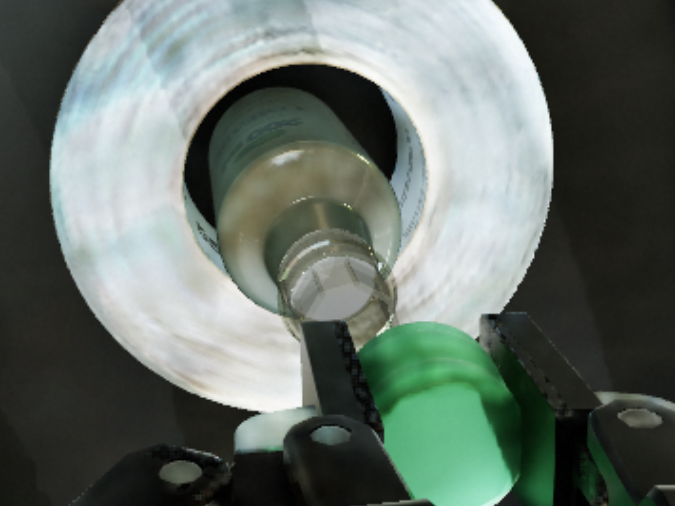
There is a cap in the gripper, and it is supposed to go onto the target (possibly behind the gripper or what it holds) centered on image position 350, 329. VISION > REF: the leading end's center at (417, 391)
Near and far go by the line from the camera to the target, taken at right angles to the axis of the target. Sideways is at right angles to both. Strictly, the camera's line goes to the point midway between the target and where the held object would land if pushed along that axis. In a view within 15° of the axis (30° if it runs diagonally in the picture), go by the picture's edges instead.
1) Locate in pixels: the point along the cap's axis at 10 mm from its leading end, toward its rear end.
(431, 423)
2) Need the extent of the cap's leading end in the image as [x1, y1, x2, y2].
[340, 320, 495, 459]
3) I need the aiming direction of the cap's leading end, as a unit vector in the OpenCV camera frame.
[-0.05, -0.33, 0.94]
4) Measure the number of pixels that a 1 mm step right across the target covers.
5.1
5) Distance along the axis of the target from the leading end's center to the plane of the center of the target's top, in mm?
38.6 mm
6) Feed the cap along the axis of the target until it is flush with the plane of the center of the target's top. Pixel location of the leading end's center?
(374, 305)
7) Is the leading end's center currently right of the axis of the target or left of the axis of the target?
Right
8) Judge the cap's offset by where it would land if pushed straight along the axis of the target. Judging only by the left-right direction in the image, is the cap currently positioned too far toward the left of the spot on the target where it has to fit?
No
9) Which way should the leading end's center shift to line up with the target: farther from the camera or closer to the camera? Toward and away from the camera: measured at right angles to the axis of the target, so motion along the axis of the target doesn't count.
Farther
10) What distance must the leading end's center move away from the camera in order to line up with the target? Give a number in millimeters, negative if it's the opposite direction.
2.7
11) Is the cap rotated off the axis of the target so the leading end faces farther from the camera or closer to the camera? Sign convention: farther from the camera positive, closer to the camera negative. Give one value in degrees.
-3
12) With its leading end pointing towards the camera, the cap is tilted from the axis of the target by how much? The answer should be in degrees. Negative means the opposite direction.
3
